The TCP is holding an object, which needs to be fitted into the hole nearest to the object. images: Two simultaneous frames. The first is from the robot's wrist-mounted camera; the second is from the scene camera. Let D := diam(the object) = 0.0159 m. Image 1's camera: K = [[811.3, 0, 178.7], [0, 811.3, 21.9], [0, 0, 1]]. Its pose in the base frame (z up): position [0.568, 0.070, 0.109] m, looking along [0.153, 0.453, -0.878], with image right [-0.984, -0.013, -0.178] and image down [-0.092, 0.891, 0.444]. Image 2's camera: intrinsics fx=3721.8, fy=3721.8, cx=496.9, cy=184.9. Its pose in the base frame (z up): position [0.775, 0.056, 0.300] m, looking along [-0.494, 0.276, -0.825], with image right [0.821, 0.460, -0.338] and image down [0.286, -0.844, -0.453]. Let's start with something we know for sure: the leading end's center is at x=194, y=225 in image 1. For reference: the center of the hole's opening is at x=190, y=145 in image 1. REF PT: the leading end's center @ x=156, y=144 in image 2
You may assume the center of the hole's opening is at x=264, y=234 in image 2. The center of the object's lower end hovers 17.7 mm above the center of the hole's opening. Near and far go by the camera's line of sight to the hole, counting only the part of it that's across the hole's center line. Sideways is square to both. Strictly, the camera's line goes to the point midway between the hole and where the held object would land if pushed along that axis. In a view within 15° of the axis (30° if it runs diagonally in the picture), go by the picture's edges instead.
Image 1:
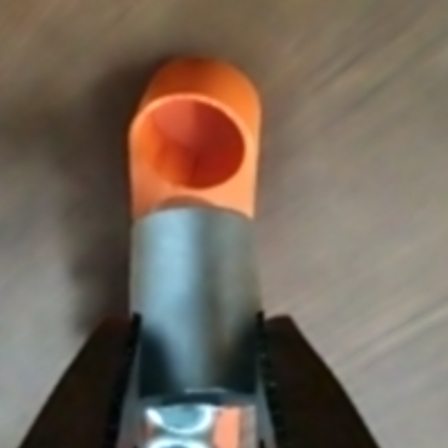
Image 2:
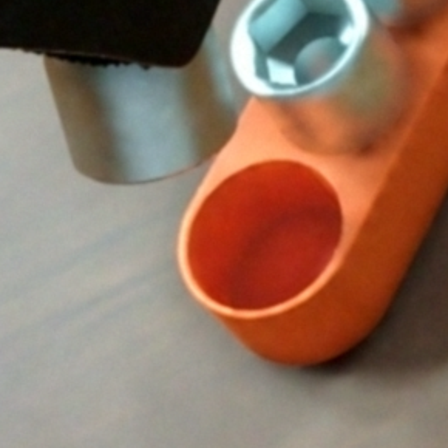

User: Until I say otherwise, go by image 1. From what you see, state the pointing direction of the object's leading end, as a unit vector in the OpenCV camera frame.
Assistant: [-0.02, -0.84, 0.54]
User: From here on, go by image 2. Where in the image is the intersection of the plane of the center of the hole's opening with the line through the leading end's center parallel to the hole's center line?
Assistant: x=233, y=229
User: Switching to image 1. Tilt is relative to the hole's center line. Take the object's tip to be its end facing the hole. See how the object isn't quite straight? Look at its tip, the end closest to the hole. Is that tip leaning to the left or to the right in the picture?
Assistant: Left
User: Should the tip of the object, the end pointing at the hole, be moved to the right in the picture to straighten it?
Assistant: Yes
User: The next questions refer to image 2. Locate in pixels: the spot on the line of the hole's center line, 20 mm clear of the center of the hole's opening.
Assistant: x=178, y=137
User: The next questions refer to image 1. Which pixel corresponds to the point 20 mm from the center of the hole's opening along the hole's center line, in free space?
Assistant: x=164, y=237
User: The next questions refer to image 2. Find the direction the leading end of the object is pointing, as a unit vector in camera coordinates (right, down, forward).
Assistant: [0.20, 0.86, 0.47]
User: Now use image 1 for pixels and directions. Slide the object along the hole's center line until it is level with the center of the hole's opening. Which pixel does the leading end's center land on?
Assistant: x=213, y=144
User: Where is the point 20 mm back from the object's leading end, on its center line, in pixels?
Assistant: x=199, y=397
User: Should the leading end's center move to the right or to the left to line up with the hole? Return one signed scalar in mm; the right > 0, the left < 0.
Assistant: -3.3
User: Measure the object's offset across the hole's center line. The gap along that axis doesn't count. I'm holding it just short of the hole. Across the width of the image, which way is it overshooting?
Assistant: To the right.
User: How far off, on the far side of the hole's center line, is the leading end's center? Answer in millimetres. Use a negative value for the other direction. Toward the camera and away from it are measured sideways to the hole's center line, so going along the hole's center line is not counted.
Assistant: -1.2
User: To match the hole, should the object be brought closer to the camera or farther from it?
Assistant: Farther
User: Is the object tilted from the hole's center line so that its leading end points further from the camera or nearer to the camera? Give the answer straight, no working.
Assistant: nearer
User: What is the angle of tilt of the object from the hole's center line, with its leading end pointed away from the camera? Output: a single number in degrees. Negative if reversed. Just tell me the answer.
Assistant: -29
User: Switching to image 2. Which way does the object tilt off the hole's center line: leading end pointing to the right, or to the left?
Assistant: left
